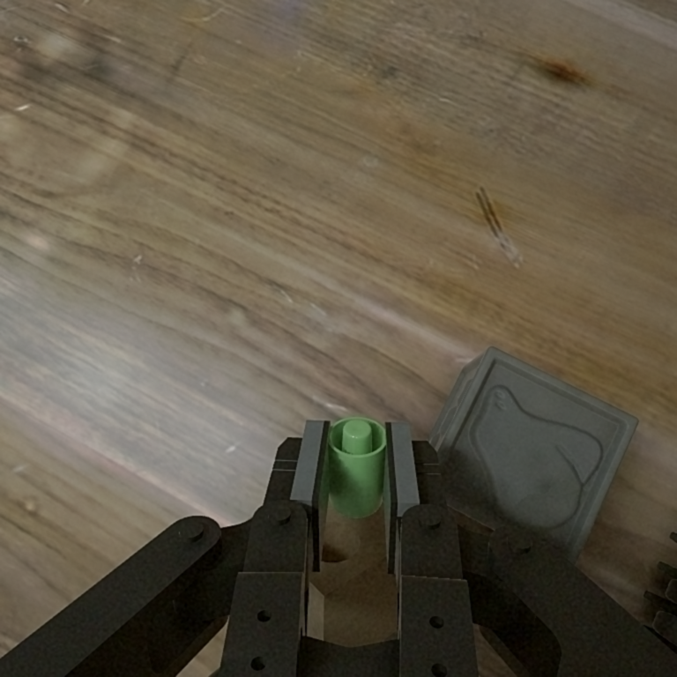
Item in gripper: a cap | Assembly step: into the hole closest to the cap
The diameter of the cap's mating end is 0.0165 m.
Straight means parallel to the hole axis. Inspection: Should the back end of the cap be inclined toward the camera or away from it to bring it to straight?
The back end should be inclined 7° away from the camera.
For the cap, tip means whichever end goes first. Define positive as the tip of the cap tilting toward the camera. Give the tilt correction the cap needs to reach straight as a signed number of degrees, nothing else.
7
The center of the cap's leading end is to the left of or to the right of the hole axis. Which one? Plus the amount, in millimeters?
Right, 7.0 mm
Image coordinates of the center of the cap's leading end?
[355, 498]
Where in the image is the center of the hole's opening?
[331, 541]
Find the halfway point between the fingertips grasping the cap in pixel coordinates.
[356, 462]
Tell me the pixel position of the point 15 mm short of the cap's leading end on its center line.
[356, 460]
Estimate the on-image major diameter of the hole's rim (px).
57 px
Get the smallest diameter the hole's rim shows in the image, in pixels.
41 px
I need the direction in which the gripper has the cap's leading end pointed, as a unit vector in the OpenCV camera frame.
[0.00, 0.85, 0.53]
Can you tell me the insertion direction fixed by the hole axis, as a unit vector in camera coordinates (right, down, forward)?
[-0.02, 0.91, 0.41]
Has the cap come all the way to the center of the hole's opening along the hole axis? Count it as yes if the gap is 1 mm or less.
No
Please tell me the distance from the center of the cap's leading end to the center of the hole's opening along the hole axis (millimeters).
16.8 mm
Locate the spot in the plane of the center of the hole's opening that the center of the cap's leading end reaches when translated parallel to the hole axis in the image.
[354, 541]
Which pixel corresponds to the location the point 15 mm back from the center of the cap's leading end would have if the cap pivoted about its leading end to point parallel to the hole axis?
[357, 455]
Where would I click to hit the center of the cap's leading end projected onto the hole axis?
[332, 497]
